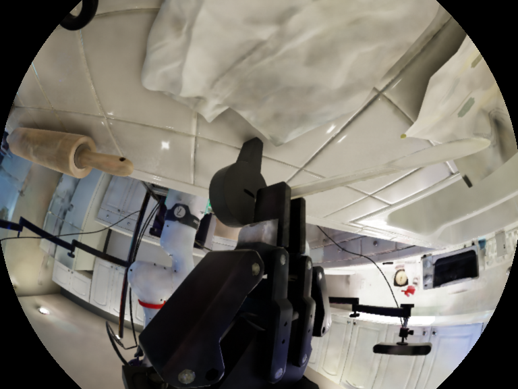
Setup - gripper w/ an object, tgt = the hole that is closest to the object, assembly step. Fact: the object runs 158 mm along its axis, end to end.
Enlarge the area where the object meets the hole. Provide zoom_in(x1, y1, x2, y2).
zoom_in(220, 180, 320, 280)
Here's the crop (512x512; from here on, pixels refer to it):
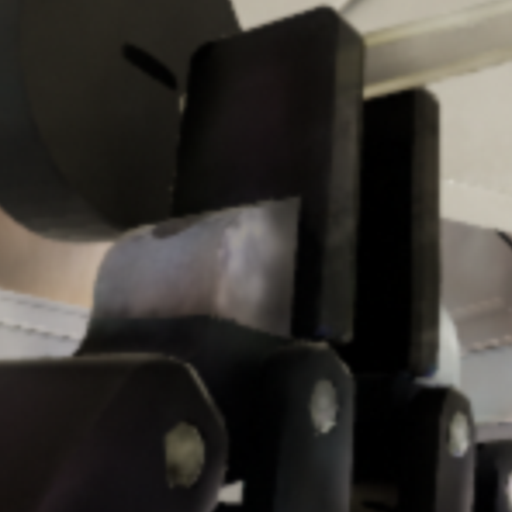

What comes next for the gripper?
Shift the object 7.1 mm up in the image and 2.3 mm closer to the camera. Then slide it straight in.

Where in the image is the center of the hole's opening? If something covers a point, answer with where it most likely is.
[151, 66]

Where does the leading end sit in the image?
[184, 110]

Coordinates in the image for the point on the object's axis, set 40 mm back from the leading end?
[445, 48]

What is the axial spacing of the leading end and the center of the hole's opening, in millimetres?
2.2 mm

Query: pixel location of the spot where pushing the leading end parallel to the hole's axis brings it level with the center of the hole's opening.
[172, 112]
